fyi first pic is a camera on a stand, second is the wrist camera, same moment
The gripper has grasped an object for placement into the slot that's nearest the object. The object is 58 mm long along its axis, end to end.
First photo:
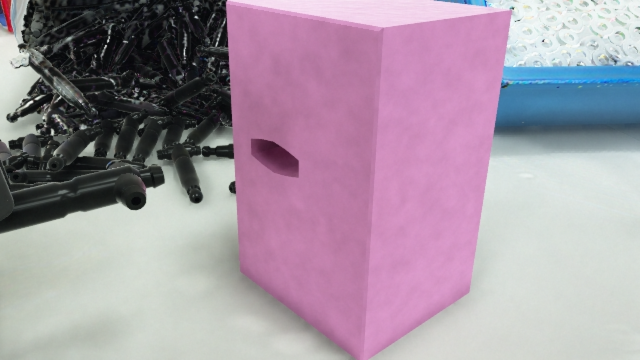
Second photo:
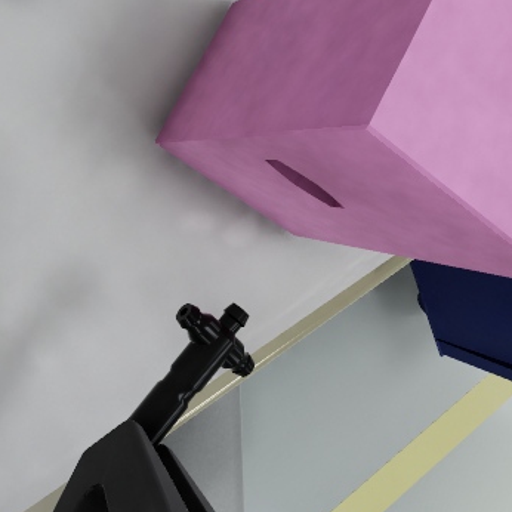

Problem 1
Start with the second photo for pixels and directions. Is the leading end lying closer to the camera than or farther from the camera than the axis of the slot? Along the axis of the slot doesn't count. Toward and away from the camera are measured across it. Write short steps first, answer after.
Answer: The second photo: leading end at [241, 309], slot at [305, 184]
The first photo: leading end at [161, 174], slot at [273, 157]
Let g be the gap along the axis, d the offset away from the second photo's camera, and s the offset to the right in the second photo
s ≈ 0.1 mm
In the second photo it looks 30.5 mm out along the axis: 0.96 g + 0.27 d = 30.5
In the first photo it looks -3.7 mm across the axis (down is positive): 0.99 d - 0.12 s = -3.7
Solving: g = 32.8 mm, d = -3.7 mm
=> closer

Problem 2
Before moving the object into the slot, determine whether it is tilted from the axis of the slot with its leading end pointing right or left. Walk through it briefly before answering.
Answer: Leading end at [241, 309]
30 mm back along its center line: [153, 419]
If it were straight, that would be at [176, 435]
The difference has a component of 27.9 px left
At about 4.83 px/mm, that's 27.9 / 4.83 = 5.8 mm
Its rear end leans asin(5.8 / 30) = 11° that way, so its leading end points right
=> right

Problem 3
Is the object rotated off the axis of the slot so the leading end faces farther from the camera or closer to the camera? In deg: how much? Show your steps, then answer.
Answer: If it were straight, the object would be seen about 87° from end-on
It's seen about 84° from end-on
Its rear end leans 87 - 84 = 3° closer to the camera, so its leading end points farther from the camera
=> 3° farther
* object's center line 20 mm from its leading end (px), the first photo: [75, 195]
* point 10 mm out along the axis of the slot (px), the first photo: [244, 166]
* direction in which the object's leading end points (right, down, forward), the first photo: [0.86, -0.25, 0.44]
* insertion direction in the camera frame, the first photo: [0.75, -0.26, 0.61]
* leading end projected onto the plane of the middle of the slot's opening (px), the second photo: [307, 180]
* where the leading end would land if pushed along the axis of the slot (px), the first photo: [269, 144]

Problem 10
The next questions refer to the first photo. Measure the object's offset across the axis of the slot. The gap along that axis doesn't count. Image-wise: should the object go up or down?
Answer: Down

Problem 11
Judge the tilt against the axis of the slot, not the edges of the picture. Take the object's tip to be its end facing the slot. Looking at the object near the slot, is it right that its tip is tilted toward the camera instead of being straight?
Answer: Yes

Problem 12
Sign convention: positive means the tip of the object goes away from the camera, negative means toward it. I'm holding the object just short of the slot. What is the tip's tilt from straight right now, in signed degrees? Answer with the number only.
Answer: -11
